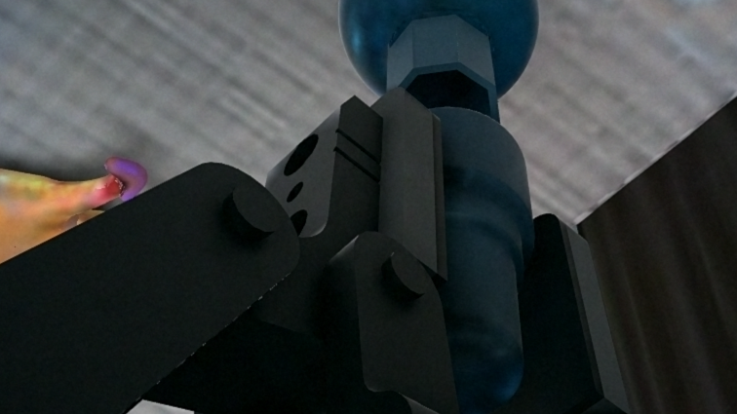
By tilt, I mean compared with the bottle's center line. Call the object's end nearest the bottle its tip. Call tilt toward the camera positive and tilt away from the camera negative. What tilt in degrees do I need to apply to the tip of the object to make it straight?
-2°
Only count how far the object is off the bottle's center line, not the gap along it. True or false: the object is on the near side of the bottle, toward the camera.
False
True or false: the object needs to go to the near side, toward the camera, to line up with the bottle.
True
